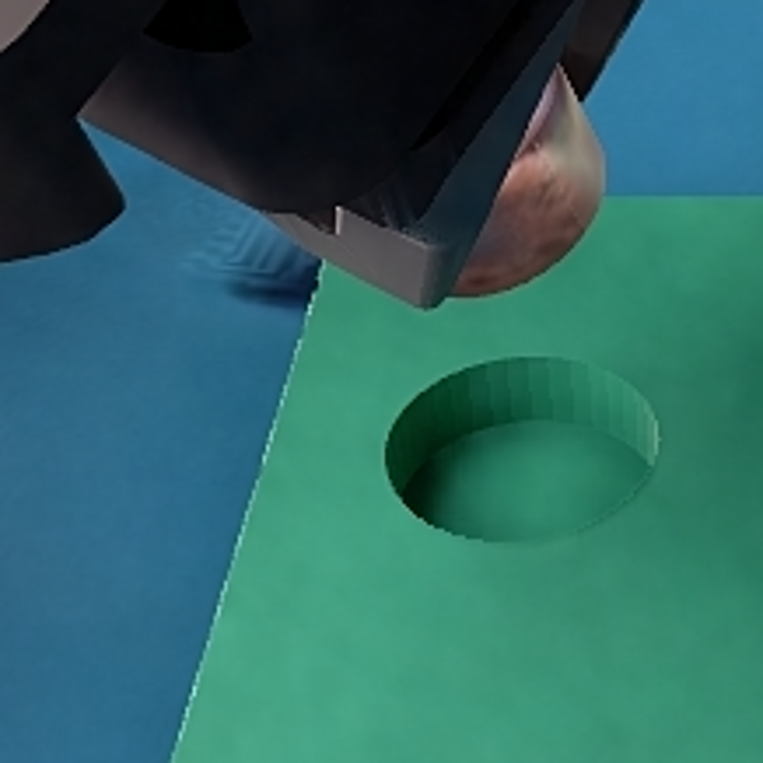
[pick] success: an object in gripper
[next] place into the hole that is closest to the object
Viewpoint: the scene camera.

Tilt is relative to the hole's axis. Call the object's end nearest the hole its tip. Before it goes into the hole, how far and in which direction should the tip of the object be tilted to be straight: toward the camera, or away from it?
14° toward the camera
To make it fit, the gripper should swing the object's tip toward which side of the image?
Left
